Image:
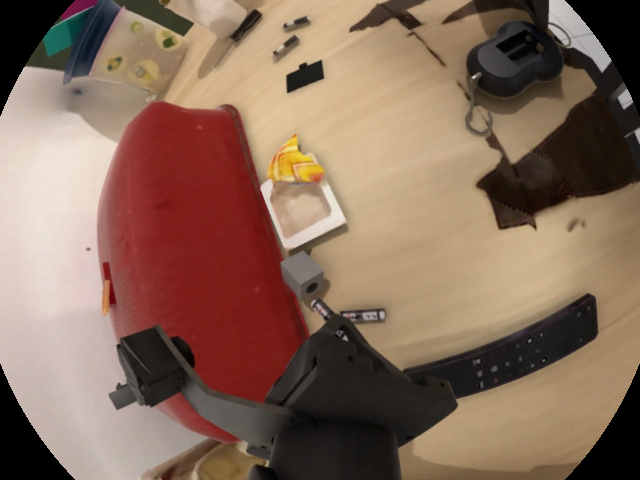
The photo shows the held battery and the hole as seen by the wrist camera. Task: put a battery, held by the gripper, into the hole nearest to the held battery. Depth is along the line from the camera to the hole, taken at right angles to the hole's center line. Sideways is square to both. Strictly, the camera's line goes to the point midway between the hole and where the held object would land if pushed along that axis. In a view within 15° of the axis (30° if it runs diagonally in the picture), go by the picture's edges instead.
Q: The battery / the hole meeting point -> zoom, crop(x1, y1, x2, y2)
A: crop(260, 240, 360, 340)
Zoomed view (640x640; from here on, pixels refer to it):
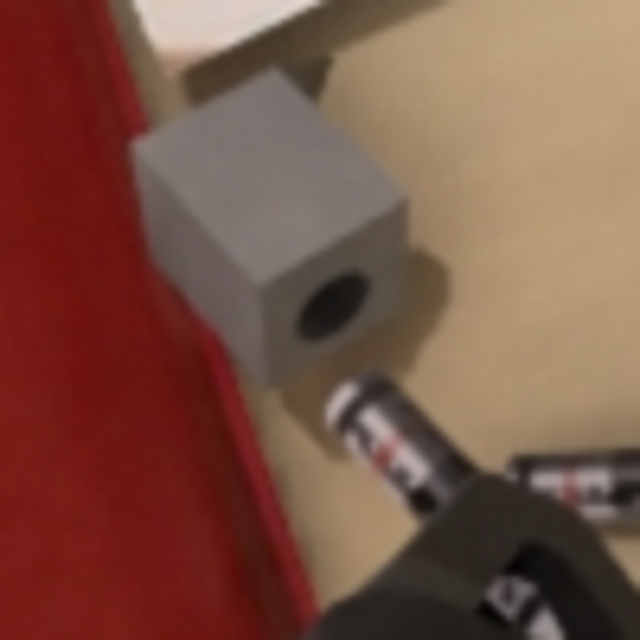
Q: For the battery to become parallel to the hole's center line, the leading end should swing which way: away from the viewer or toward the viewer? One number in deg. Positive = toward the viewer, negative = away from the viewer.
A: 0
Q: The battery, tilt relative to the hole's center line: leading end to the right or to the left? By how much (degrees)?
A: 0°
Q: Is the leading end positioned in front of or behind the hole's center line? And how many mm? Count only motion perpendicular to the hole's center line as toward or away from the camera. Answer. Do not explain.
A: in front, 2.6 mm
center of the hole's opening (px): (333, 307)
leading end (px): (349, 390)
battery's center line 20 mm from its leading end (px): (448, 495)
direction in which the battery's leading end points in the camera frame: [-0.62, -0.53, 0.58]
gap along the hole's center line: 12.2 mm
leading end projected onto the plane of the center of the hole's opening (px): (294, 330)
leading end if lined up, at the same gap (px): (389, 365)
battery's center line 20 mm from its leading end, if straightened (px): (448, 495)
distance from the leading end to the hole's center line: 6.5 mm
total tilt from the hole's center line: 0°
